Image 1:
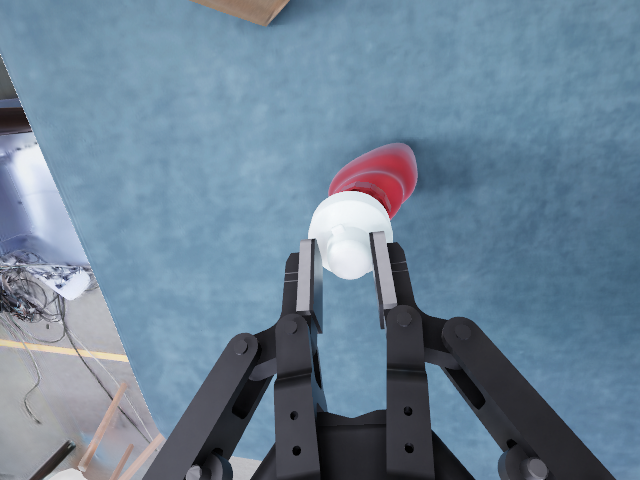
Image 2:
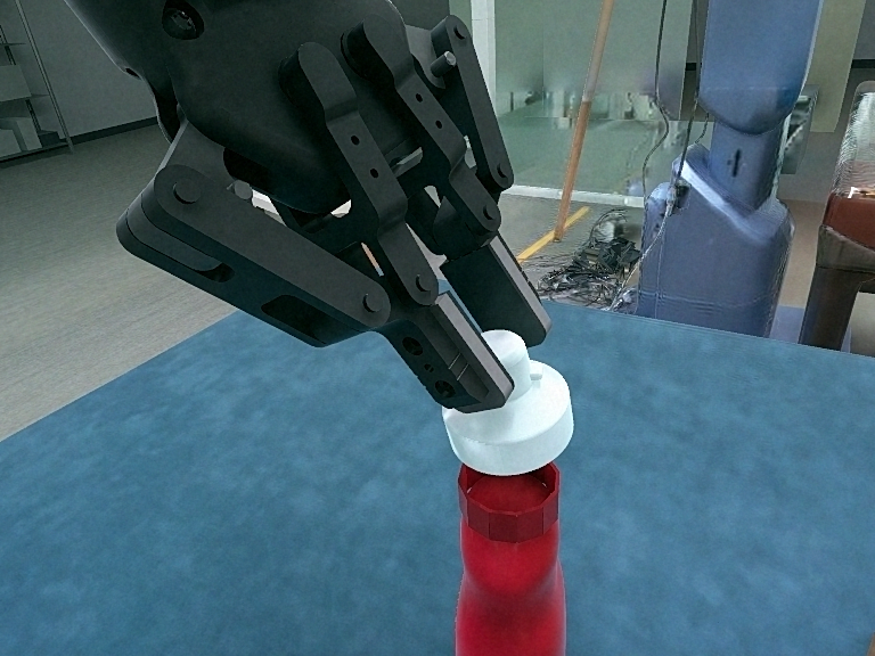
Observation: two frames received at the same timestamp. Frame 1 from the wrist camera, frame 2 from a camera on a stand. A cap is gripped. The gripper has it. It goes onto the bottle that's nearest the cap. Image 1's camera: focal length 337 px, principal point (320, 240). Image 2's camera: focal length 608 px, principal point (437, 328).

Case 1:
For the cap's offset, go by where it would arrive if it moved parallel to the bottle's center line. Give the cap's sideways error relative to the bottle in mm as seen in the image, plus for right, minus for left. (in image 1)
-1.9 mm
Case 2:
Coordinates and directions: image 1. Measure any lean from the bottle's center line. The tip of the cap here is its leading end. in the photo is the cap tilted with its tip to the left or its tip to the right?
left
